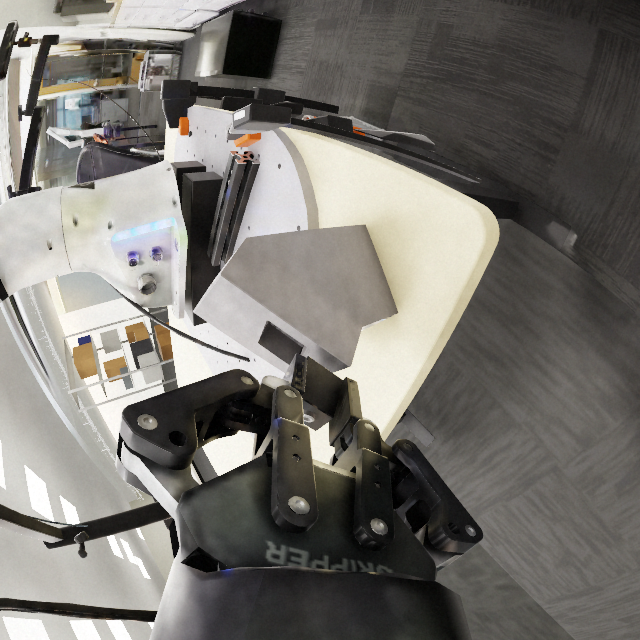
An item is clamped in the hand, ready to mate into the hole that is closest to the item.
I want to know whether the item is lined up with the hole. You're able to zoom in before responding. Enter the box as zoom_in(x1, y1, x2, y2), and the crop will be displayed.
zoom_in(170, 260, 410, 500)
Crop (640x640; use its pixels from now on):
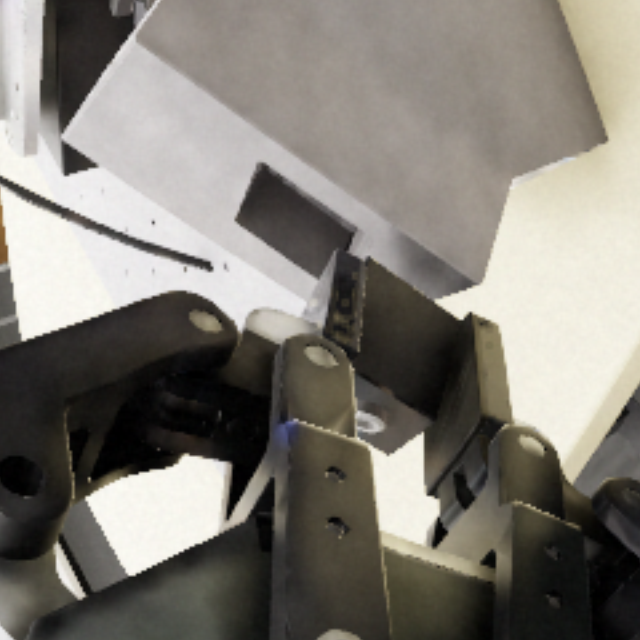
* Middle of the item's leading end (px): (394, 313)
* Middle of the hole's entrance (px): (298, 230)
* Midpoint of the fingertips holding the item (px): (395, 324)
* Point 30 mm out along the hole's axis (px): (247, 347)
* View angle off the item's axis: 58 degrees
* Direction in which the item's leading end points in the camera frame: [0.24, -0.70, 0.67]
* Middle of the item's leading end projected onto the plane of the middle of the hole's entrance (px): (408, 274)
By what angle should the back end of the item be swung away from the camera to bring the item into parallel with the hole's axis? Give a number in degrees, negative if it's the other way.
7
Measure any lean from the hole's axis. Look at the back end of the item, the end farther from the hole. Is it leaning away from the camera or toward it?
Toward it
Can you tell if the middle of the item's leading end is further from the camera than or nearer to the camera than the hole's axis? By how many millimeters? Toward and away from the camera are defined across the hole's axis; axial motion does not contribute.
0.0 mm
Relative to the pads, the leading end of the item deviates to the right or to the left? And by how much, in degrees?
1 degree right
